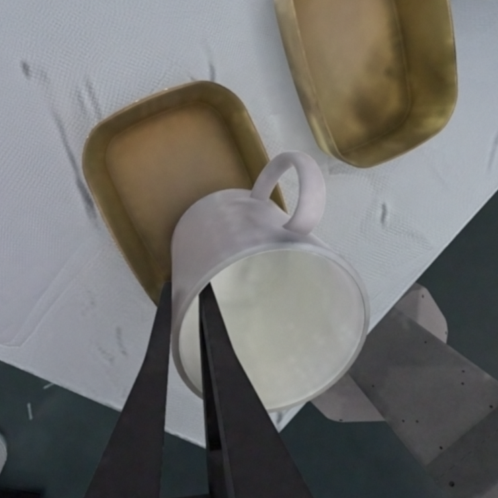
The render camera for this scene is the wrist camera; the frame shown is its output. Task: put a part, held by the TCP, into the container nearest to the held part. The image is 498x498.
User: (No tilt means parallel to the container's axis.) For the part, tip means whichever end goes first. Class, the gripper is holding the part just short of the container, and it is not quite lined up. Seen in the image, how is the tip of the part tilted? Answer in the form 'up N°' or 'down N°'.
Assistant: up 2°
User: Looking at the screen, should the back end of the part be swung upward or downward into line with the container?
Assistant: upward
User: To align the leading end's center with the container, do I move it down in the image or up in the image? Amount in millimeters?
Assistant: up, 20.2 mm
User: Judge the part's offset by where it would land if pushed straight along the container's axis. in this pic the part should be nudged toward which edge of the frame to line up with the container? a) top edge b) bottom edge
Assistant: a
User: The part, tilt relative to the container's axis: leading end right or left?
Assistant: right
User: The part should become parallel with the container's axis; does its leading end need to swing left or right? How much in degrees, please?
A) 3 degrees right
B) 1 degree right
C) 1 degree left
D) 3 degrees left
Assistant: D
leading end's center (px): (232, 248)
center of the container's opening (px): (202, 218)
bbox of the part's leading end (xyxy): [171, 188, 291, 301]
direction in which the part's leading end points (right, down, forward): [-0.15, -0.30, 0.94]
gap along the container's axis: 9.5 mm
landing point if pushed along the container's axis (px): (229, 243)
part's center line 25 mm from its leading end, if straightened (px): (242, 263)
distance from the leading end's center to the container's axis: 28.2 mm
